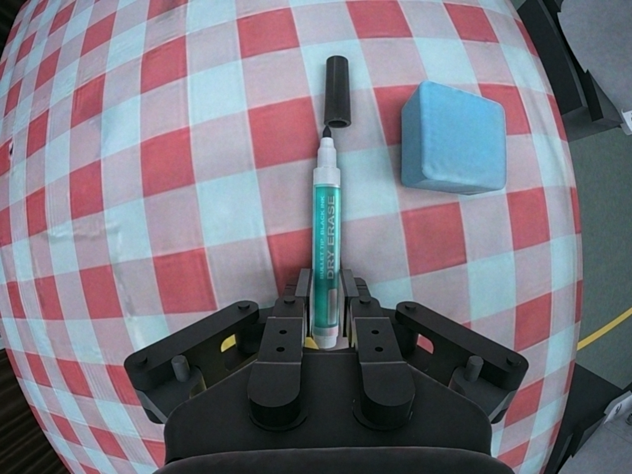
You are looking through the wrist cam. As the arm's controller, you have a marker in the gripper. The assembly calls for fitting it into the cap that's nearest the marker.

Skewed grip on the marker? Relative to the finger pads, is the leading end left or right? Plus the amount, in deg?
0°
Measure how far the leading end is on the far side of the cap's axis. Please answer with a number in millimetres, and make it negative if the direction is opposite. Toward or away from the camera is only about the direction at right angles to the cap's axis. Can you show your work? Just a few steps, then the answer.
Leading end at (327, 125), cap at (337, 123)
Gap along the axis ≈ 1.4 mm
Pushed straight in, it lands at (327, 123)
Its miss has a component of 0.1 px away from the camera
Scale that way ≈ 0.59 px/mm
Offset = 0.1 / 0.59 = 0.2 mm
Answer: 0.2
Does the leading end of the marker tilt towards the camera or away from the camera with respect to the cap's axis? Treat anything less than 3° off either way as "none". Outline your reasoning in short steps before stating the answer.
If it were straight, the marker would be seen about 70° from end-on
It's seen about 69° from end-on
Its tail end leans 70 - 69 = 1° towards the camera, so its leading end points away from the camera
Answer: none
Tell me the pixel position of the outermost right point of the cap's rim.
(347, 123)
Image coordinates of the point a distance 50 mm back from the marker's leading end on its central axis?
(326, 211)
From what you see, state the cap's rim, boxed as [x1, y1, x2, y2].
[328, 120, 347, 126]
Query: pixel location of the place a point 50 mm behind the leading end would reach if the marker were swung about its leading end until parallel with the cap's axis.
(325, 211)
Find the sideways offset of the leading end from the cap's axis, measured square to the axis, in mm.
6.1 mm
